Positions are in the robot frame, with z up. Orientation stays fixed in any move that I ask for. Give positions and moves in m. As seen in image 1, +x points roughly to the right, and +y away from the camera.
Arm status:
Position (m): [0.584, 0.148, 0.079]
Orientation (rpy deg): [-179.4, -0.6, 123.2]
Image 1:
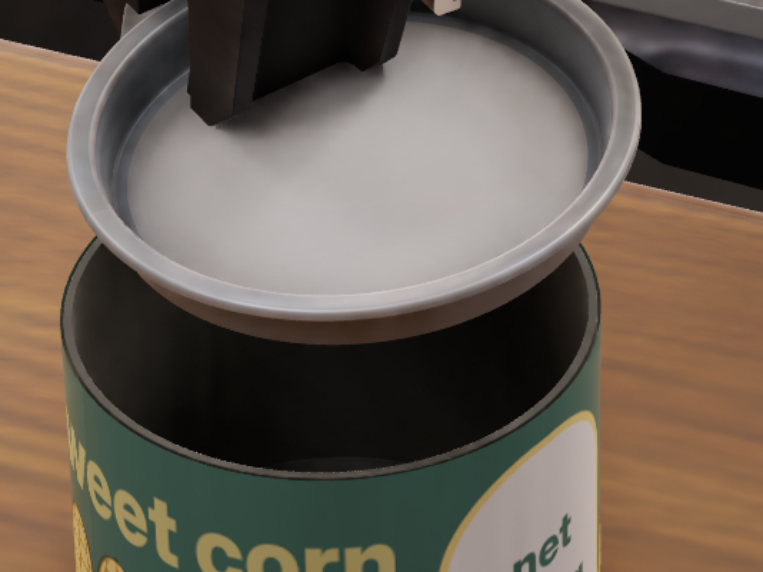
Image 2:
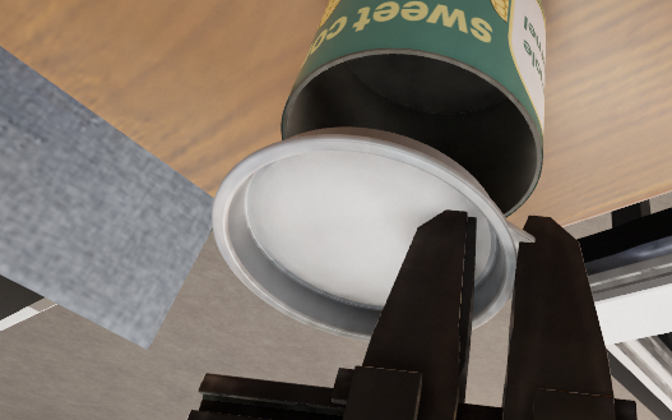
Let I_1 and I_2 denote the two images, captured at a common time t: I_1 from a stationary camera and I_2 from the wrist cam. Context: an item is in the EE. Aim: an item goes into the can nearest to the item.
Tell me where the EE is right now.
[0.584, 0.148, 0.079]
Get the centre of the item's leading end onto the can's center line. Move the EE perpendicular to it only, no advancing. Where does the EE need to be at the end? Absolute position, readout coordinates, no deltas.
[0.580, 0.152, 0.079]
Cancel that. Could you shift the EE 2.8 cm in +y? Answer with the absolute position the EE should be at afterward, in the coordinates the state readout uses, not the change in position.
[0.584, 0.176, 0.079]
